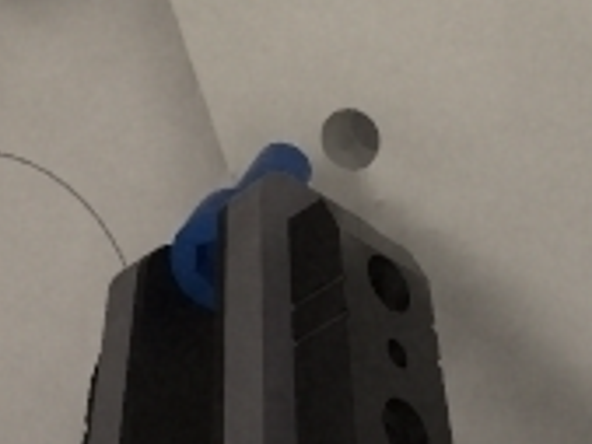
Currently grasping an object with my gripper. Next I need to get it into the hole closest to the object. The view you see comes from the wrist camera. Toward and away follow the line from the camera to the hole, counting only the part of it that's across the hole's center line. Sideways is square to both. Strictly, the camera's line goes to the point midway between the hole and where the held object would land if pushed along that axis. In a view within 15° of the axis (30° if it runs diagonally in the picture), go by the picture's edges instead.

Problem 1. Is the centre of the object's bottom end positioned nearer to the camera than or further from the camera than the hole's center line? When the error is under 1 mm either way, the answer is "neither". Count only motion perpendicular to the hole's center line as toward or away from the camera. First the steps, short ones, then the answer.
Leading end at (284, 167), hole at (349, 140)
Gap along the axis ≈ 12.3 mm
Pushed straight in, it lands at (319, 148)
Its miss has a component of 30.5 px further from the camera
Scale that way ≈ 6.3 px/mm
Offset = 30.5 / 6.3 = 4.8 mm
Answer: Further

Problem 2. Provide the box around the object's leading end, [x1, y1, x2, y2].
[256, 141, 312, 193]

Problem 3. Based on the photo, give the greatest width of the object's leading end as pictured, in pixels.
58 px

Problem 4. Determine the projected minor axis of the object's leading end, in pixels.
51 px

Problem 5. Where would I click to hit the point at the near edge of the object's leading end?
(307, 154)

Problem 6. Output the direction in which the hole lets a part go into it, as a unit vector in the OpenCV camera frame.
[0.33, -0.14, 0.93]

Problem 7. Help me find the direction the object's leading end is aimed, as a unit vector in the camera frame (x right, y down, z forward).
[0.17, -0.33, 0.93]

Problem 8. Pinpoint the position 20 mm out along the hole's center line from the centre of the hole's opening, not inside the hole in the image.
(292, 171)

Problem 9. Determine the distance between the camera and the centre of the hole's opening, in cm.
15.4 cm

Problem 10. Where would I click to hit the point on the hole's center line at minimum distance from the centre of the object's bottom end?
(316, 158)
